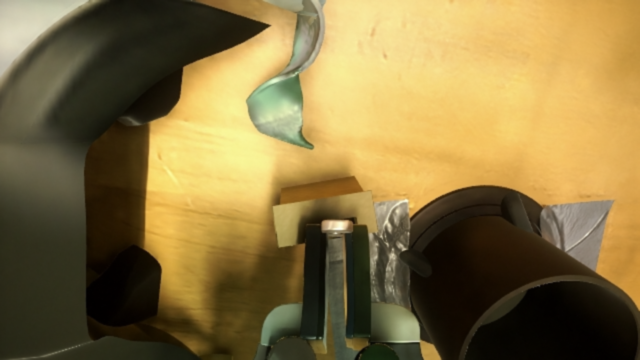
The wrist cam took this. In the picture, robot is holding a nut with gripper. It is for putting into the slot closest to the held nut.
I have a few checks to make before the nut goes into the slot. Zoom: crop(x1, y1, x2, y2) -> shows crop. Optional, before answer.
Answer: crop(290, 180, 390, 280)
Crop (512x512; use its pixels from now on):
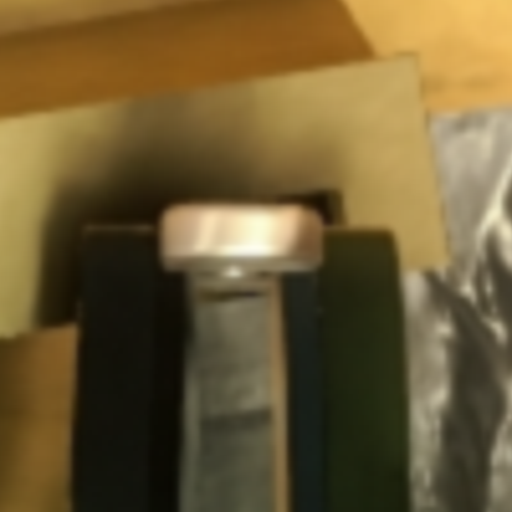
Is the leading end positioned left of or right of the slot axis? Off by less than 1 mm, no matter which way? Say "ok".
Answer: left
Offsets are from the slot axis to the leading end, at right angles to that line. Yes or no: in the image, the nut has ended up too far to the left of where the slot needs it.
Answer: Yes
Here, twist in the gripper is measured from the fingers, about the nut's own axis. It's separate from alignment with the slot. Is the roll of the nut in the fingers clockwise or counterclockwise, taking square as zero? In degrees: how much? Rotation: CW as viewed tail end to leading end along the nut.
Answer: 1° clockwise
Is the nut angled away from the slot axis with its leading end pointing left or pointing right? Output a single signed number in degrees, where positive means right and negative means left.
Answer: 0
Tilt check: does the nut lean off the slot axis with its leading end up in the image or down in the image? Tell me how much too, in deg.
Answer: 10° down
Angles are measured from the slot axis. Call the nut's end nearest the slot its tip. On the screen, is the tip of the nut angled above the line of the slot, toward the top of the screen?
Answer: No
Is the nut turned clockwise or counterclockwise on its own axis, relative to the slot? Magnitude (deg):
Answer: 10° clockwise
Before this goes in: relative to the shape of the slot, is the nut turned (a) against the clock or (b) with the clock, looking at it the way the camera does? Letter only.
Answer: b
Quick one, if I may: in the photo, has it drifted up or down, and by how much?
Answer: Down, 3 mm
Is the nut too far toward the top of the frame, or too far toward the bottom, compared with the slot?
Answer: Too far toward the bottom
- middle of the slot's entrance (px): [272, 228]
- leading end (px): [234, 267]
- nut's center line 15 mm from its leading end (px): [239, 245]
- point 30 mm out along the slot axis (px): [299, 262]
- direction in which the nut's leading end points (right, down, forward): [0.02, 0.24, 0.97]
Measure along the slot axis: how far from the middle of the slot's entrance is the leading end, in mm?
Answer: Hard to tell when looking along the axis: probably 0 to 8 mm. A look from the side would help.
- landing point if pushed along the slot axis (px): [232, 263]
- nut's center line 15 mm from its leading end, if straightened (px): [240, 288]
